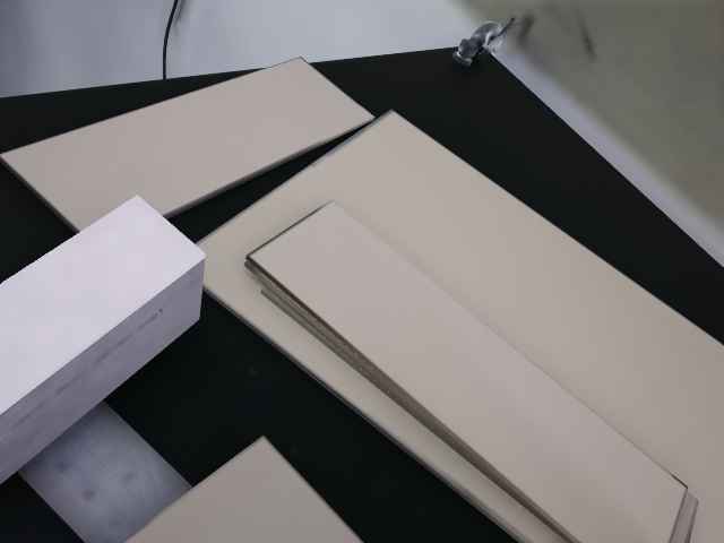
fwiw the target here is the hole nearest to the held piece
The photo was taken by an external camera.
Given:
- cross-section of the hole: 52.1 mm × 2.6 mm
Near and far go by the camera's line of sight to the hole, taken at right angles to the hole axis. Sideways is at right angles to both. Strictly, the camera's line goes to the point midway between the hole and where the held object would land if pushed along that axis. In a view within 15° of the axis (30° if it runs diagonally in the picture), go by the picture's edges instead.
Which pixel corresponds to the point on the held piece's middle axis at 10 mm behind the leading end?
[206, 534]

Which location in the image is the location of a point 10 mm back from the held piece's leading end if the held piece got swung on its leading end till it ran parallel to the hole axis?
[210, 532]

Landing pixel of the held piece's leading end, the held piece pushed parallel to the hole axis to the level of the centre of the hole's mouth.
[65, 391]

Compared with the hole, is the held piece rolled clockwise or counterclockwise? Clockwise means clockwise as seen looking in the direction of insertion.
Clockwise

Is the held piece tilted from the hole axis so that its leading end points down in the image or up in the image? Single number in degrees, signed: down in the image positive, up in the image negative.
-5

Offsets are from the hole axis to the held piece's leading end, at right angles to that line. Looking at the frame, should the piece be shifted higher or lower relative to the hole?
Higher

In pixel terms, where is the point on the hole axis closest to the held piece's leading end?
[187, 488]

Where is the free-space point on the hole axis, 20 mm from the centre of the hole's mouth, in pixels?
[135, 438]

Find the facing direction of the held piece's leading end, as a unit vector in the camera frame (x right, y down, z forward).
[-0.71, -0.64, 0.30]

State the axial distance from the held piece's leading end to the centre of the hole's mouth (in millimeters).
36.3 mm

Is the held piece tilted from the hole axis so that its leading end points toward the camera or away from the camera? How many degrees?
Away, 6°

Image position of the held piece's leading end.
[177, 500]

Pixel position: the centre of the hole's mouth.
[74, 379]
